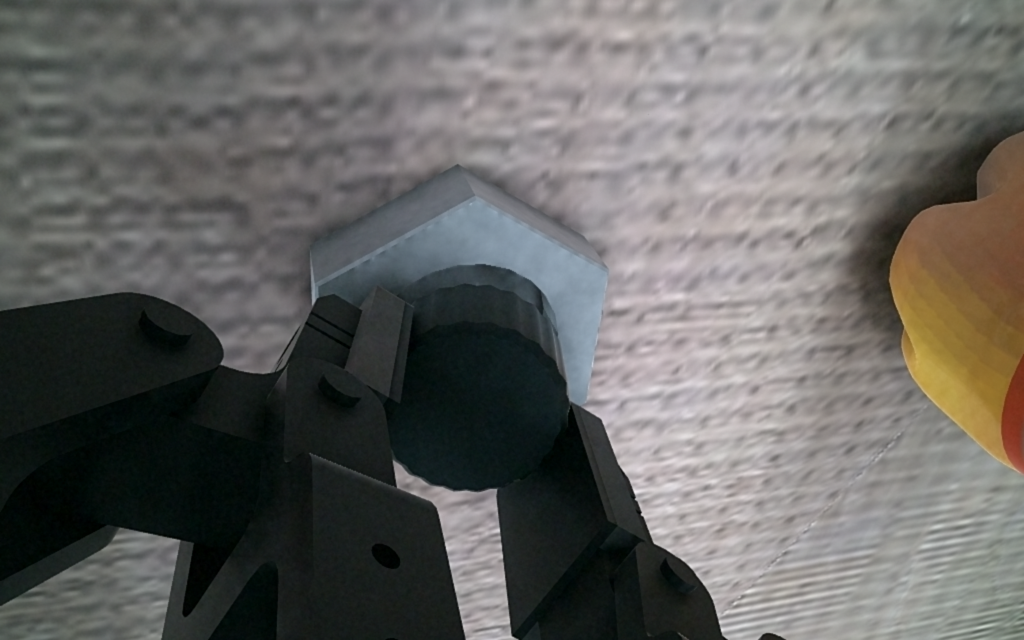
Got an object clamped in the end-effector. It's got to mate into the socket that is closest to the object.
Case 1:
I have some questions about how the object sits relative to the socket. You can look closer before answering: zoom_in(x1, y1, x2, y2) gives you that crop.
zoom_in(260, 130, 600, 470)
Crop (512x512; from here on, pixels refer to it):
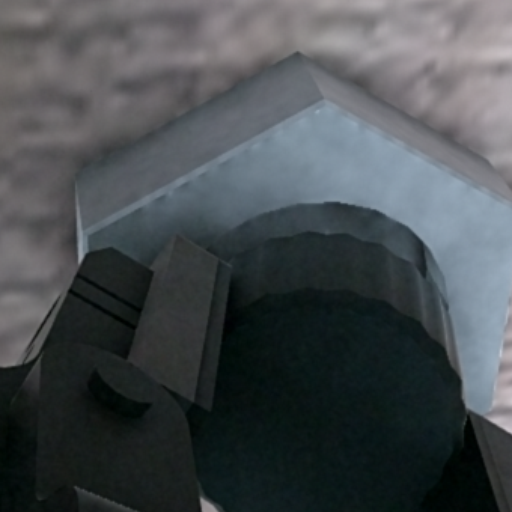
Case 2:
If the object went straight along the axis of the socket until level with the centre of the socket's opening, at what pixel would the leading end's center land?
(307, 329)
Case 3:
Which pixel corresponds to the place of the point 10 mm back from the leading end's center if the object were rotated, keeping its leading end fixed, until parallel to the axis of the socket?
(339, 413)
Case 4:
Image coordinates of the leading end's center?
(318, 359)
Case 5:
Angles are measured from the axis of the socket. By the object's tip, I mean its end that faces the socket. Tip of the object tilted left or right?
Right
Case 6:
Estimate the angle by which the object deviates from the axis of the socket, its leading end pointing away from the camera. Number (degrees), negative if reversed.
11
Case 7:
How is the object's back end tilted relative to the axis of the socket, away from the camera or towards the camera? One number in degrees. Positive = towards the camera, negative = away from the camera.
11
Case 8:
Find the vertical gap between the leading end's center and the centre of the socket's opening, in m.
0.006
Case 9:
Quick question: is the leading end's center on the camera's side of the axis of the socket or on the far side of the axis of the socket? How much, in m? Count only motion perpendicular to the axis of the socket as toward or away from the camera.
0.001 m to the camera's side
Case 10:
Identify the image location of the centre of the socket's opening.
(308, 332)
